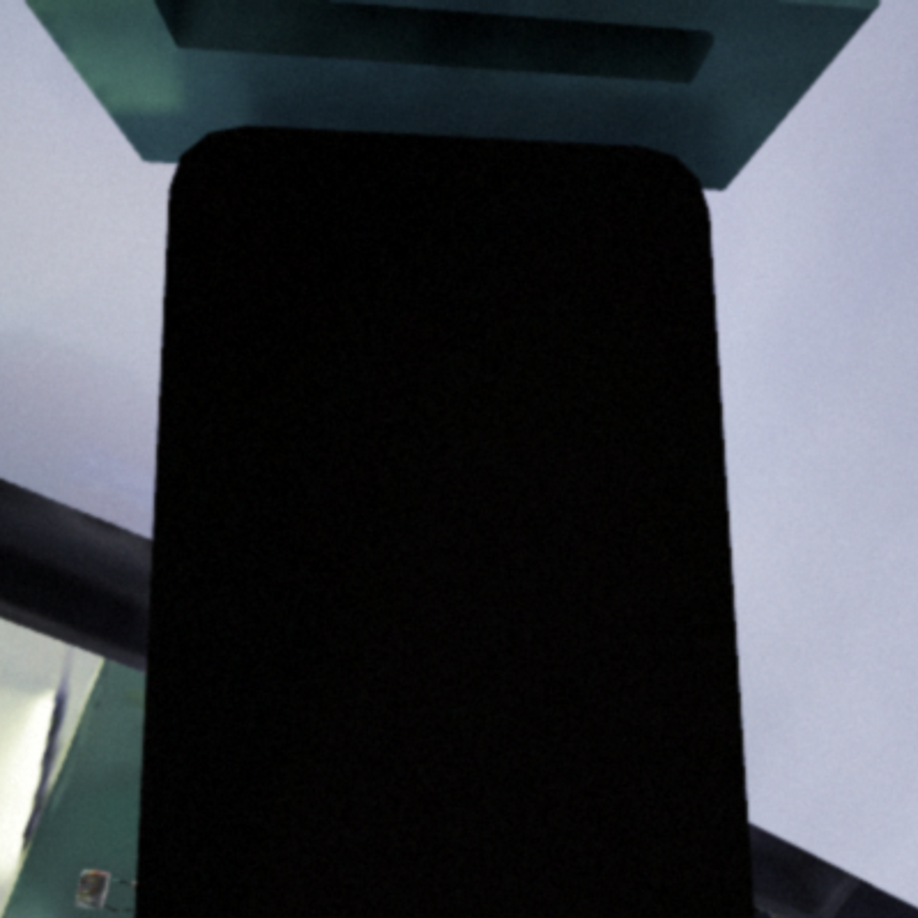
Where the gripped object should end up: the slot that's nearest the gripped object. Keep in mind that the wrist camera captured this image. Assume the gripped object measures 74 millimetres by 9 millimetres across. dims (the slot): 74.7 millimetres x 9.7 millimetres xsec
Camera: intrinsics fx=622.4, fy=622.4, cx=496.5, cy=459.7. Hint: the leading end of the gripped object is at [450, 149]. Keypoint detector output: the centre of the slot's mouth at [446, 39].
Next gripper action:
Move the gripped object 0.0049 m nearer to the camera. Then slide it straight in.
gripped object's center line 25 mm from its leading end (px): [452, 318]
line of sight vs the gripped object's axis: 57°
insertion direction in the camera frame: [-0.01, -0.99, 0.13]
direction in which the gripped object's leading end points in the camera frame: [-0.02, -0.99, 0.12]
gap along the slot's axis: 0.0131 m
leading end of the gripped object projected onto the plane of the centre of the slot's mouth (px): [450, 67]
